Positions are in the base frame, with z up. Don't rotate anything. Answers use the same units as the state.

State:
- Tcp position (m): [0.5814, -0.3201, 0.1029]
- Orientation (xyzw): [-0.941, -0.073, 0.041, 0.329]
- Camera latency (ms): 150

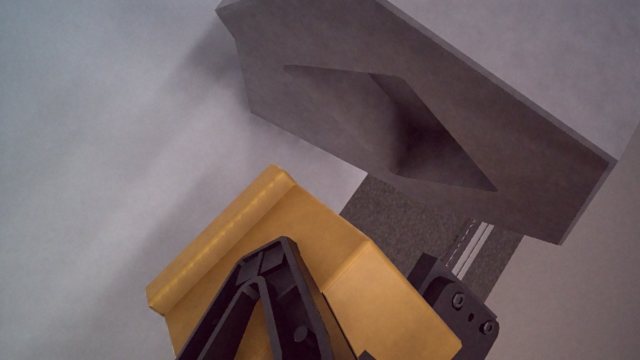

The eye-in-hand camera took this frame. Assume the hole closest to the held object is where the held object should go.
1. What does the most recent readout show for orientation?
[-0.941, -0.073, 0.041, 0.329]
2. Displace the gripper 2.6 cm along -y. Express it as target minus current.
[0.0000, -0.0260, 0.0000]
